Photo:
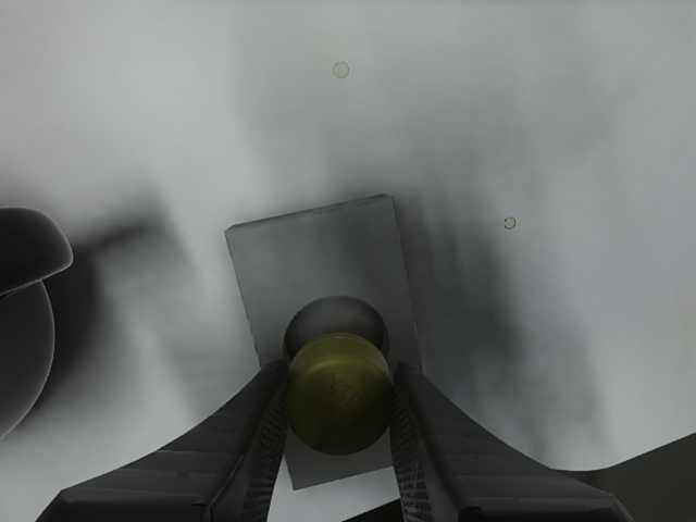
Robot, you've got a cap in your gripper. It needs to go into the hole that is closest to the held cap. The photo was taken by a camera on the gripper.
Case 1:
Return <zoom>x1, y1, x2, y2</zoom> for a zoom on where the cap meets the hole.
<zoom>210, 240, 470, 500</zoom>
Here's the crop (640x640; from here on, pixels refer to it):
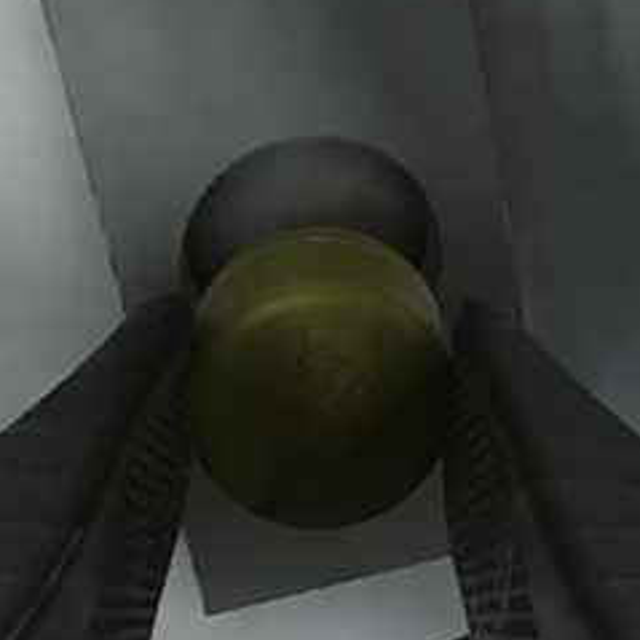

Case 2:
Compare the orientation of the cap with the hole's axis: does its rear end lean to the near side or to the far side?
Near side

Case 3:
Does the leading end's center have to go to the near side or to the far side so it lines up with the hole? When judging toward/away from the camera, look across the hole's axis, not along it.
Near side

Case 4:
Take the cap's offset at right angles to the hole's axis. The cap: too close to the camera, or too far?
Too far

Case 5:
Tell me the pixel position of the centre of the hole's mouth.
[313, 261]

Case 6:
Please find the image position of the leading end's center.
[317, 343]

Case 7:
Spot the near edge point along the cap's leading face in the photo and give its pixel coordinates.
[297, 227]

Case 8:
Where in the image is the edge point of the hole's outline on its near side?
[290, 137]

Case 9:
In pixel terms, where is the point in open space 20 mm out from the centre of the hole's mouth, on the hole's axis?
[326, 334]

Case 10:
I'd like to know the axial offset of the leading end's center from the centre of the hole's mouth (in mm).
7

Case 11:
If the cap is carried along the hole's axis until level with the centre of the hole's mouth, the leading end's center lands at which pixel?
[313, 319]

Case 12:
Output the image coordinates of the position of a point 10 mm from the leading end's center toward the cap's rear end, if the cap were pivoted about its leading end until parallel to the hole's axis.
[324, 385]
